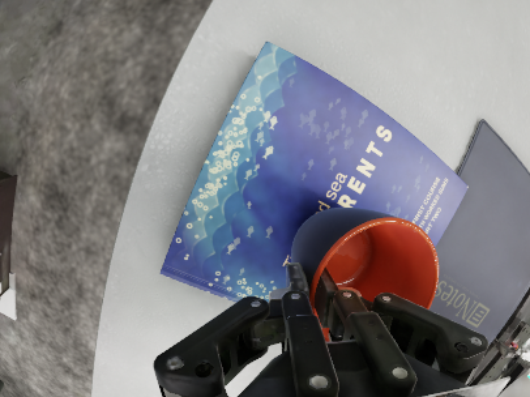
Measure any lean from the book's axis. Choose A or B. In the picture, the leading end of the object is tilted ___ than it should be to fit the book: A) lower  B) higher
A
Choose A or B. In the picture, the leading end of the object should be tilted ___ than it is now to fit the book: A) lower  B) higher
B
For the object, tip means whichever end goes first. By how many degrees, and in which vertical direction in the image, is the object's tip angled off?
7° down
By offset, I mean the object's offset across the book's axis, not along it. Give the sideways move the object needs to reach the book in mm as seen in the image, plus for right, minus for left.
+4.3 mm
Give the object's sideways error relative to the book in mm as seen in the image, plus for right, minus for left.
-4.3 mm
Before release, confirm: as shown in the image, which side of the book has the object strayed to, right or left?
Left
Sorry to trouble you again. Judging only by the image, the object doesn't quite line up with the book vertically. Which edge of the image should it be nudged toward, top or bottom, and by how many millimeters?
Top, 19.9 mm
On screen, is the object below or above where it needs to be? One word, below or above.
below
